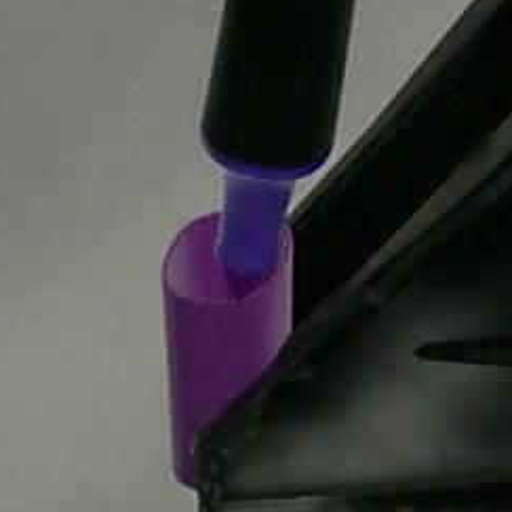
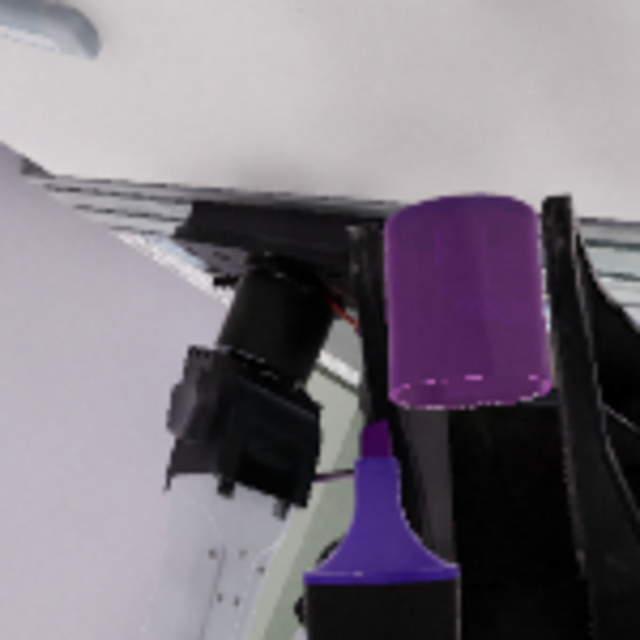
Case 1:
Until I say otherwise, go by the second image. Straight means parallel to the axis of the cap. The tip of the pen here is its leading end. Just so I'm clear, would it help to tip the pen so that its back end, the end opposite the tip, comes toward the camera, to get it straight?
Yes

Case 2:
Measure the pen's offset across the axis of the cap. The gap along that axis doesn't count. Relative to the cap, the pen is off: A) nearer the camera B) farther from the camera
B

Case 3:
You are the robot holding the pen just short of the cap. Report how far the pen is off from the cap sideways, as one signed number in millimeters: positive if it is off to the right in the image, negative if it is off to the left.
-16.6 mm
